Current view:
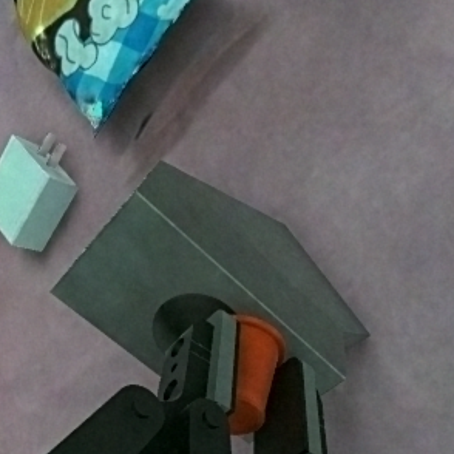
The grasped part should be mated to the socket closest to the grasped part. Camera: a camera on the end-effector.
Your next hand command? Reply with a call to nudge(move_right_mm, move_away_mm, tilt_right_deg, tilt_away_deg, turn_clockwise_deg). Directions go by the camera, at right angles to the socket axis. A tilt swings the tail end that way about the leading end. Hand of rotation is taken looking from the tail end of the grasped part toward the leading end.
nudge(-14.8, 3.9, -3, -13, 0)
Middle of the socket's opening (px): [198, 334]
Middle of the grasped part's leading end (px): [240, 345]
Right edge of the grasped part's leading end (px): [284, 355]
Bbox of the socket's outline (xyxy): [152, 293, 245, 372]
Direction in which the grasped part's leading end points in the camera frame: [0.11, -0.76, 0.64]
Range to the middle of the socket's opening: 18.8 cm
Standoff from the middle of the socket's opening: 5.4 mm
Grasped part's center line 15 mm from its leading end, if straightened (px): [234, 373]
